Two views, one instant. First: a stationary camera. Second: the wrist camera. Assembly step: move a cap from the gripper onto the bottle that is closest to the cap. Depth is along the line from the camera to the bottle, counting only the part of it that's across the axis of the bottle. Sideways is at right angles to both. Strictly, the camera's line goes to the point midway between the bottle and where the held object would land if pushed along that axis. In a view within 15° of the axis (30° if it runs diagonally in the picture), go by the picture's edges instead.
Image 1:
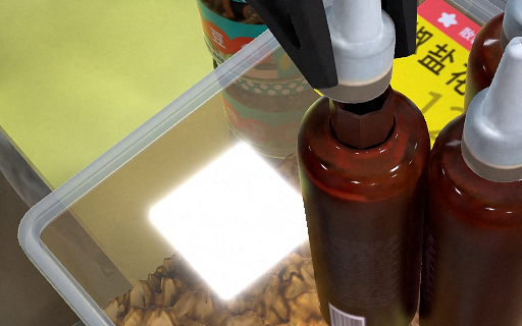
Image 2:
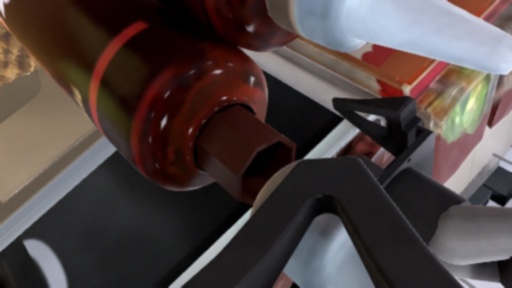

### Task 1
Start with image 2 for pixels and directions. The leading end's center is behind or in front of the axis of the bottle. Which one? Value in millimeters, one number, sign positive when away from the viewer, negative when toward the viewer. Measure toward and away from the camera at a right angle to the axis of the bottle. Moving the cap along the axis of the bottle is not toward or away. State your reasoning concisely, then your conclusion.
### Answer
Image 2: leading end at (291, 205), bottle at (267, 172)
Image 1: leading end at (350, 73), bottle at (361, 92)
Let g be the gap along the axis, d the offset away from image 2's camera, and s the offset downward in image 2
s ≈ 2.8 mm
In image 2 it looks 10.4 mm out along the axis: 0.84 g + 0.54 d - 0.01 s = 10.4
In image 1 it looks 6.3 mm out along the axis: 0.59 g - 0.66 d + 0.46 s = 6.3
Solving: g = 11.0 mm, d = 2.2 mm
=> 2.2
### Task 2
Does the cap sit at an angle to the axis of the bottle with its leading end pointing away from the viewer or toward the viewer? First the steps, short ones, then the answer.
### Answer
If it were straight, the cap would be seen about 62° from end-on
It's seen about 53° from end-on
Its back end leans 62 - 53 = 9° toward the viewer, so its leading end points away from the viewer
=> Away
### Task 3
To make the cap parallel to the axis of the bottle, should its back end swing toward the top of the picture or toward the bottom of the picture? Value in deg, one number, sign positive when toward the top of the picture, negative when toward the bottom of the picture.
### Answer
0
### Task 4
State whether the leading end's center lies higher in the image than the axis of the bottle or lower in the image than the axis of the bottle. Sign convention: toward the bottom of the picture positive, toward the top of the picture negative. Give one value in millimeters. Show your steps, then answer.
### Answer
Leading end at (291, 205), bottle at (267, 172)
Gap along the axis ≈ 11.0 mm
Pushed straight on, it lands at (264, 182)
Its miss has a component of 10.2 px toward the bottom of the picture
Scale that way ≈ 3.65 px/mm
Offset = 10.2 / 3.65 = 2.8 mm
=> 2.8
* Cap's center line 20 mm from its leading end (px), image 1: (353, 30)
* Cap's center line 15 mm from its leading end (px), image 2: (331, 238)
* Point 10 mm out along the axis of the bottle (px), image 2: (292, 192)
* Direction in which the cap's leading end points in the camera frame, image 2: [-0.57, -0.42, 0.71]
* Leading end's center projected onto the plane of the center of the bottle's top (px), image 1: (350, 93)
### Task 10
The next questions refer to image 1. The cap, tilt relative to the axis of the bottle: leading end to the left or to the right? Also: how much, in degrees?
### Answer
Left, 5 deg
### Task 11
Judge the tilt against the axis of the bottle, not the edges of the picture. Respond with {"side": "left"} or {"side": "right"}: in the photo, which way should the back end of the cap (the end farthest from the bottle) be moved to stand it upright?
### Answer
{"side": "left"}
